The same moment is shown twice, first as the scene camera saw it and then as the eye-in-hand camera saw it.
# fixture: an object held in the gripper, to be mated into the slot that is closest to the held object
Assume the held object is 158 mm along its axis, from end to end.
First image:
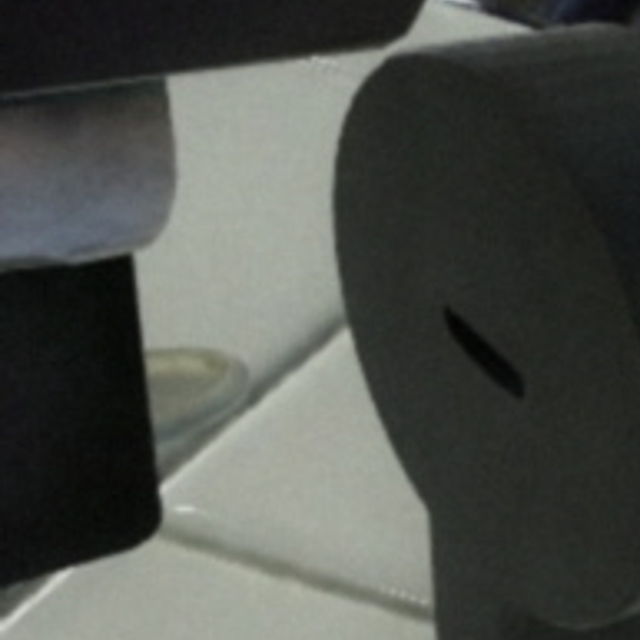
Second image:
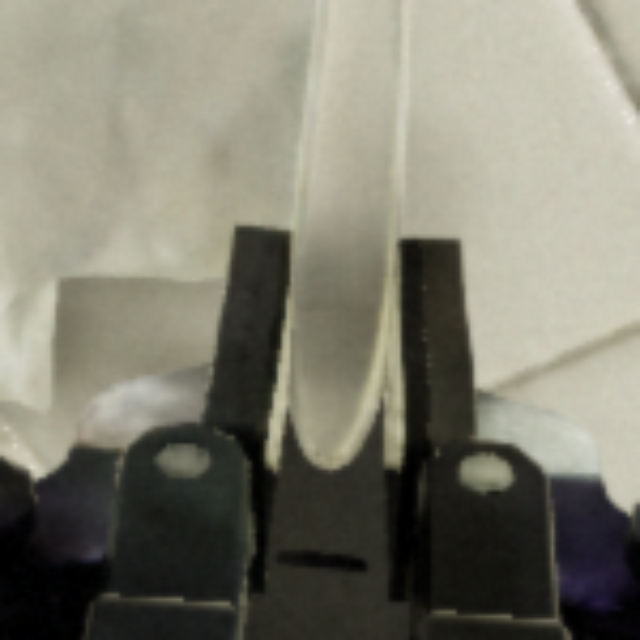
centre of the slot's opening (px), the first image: (482, 354)
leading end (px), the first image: (246, 371)
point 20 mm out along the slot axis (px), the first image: (236, 420)
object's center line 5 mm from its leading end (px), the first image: (175, 390)
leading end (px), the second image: (326, 466)
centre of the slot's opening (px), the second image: (321, 560)
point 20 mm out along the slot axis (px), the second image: (329, 439)
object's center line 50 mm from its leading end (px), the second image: (356, 93)
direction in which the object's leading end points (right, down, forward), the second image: [-0.07, 0.93, 0.35]
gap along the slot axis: 19 mm
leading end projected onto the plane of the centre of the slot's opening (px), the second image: (319, 581)
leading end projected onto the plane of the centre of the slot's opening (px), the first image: (484, 312)
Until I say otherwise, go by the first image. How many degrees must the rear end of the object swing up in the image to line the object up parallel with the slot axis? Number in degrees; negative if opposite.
1
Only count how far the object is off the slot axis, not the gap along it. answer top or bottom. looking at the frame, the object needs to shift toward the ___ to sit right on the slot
bottom
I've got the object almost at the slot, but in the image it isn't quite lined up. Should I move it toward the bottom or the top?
bottom
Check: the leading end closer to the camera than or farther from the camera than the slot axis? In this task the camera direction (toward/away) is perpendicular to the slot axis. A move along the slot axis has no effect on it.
closer
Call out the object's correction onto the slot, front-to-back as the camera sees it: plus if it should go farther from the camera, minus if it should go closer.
+3 mm
